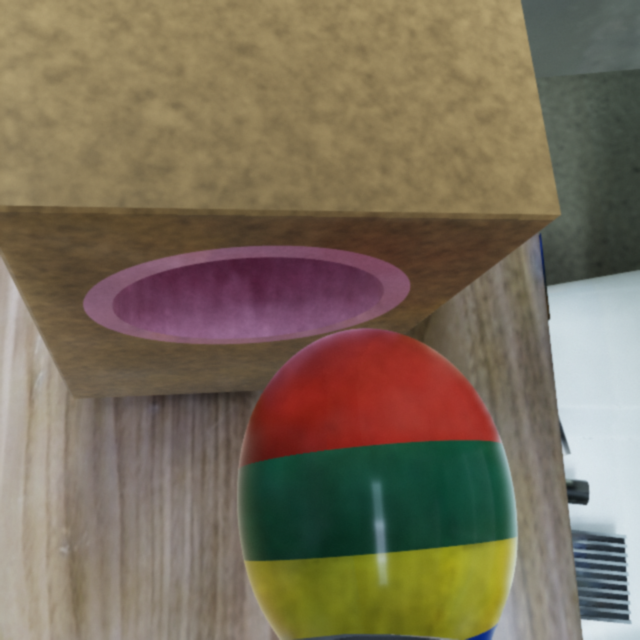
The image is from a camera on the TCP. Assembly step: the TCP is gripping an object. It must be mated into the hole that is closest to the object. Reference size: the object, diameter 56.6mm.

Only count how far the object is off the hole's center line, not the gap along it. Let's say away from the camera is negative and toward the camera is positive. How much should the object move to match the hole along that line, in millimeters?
-5.0 mm

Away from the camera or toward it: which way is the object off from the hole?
toward

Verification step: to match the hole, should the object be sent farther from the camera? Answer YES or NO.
YES

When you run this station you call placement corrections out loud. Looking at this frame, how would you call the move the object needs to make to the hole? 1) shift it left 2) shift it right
1

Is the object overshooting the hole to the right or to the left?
right

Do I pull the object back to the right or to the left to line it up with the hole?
left
